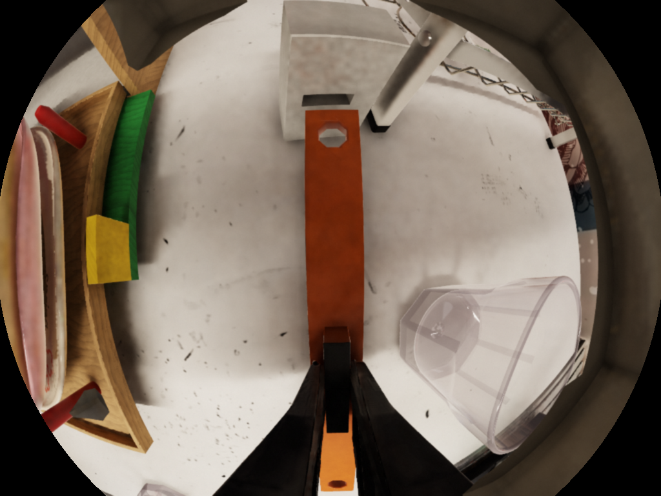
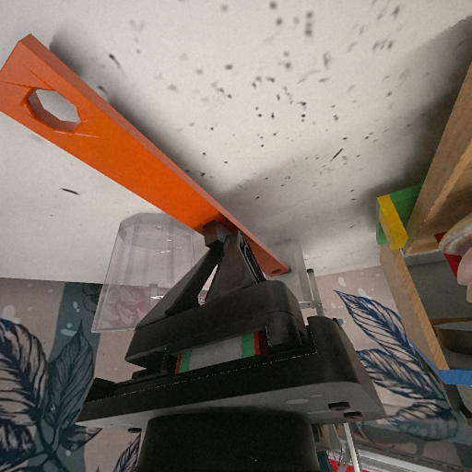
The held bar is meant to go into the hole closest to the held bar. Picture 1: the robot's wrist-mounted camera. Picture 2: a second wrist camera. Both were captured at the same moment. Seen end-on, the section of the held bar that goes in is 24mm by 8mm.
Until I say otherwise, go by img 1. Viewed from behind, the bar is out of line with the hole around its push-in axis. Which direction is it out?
Counterclockwise
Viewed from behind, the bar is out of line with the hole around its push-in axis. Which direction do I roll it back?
Clockwise
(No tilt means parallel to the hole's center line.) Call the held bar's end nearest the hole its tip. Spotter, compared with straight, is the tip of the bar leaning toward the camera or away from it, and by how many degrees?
Toward the camera, 3°
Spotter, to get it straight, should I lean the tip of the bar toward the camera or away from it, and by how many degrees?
Away from the camera, 3°
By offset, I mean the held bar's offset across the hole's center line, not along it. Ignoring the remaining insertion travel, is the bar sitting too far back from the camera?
No.
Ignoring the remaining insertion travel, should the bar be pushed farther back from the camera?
Yes.
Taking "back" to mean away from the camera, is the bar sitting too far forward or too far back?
too far forward
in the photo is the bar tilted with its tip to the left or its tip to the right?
right
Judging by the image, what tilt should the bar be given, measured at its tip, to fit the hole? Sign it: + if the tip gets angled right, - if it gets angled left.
-11°
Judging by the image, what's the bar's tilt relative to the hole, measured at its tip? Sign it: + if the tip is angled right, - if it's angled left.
11°
